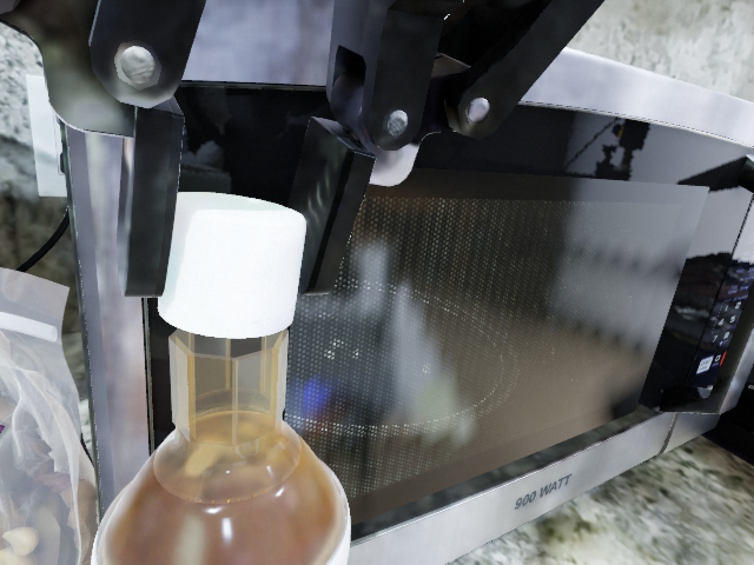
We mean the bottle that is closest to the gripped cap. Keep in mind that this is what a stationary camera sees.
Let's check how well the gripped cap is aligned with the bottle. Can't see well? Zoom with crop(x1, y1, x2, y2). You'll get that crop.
crop(90, 180, 340, 430)
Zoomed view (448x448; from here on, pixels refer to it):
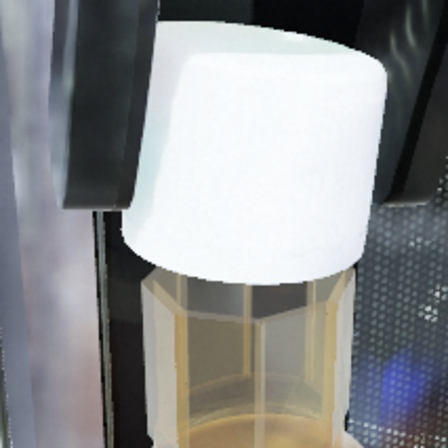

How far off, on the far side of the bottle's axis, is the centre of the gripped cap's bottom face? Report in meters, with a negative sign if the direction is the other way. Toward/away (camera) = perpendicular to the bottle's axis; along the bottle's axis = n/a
+0.0039

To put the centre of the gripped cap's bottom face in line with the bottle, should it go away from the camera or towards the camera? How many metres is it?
towards, 0.0039 m

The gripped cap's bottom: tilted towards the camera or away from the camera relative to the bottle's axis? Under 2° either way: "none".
none

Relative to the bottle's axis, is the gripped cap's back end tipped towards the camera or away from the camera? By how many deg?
away, 1°

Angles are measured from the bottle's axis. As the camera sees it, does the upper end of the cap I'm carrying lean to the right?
Yes
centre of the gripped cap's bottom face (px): (248, 234)
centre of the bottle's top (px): (252, 275)
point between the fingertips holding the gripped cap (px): (245, 175)
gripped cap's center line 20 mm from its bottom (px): (266, 83)
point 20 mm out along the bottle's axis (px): (253, 122)
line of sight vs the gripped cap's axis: 68°
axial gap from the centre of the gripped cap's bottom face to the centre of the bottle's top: 0.0039 m
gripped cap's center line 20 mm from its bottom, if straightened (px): (249, 82)
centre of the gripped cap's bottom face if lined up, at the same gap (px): (253, 246)
